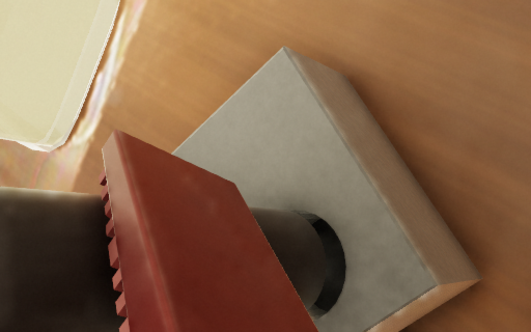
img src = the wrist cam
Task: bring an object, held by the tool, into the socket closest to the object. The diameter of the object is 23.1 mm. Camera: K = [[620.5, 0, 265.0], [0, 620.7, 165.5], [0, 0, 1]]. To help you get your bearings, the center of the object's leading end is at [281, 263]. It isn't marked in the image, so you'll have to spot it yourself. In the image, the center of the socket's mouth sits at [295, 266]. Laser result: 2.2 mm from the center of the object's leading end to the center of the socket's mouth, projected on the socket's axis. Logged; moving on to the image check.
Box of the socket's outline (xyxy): [250, 210, 345, 322]
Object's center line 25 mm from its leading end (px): [207, 268]
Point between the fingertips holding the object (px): [119, 248]
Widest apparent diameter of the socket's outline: 113 px
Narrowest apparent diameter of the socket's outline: 95 px
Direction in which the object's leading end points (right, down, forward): [0.55, 0.10, 0.83]
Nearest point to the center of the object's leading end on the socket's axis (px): [290, 266]
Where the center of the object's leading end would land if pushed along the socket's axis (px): [287, 263]
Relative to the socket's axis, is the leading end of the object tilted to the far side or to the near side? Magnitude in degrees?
Far side, 1°
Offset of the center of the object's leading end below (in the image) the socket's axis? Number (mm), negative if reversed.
-0.6
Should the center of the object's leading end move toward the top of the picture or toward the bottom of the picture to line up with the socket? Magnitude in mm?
Down, 0.6 mm
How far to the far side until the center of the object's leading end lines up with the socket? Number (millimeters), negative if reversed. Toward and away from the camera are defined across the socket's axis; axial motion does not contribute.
-2.2
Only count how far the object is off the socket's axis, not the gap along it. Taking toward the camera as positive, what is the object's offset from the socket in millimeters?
-2.2 mm
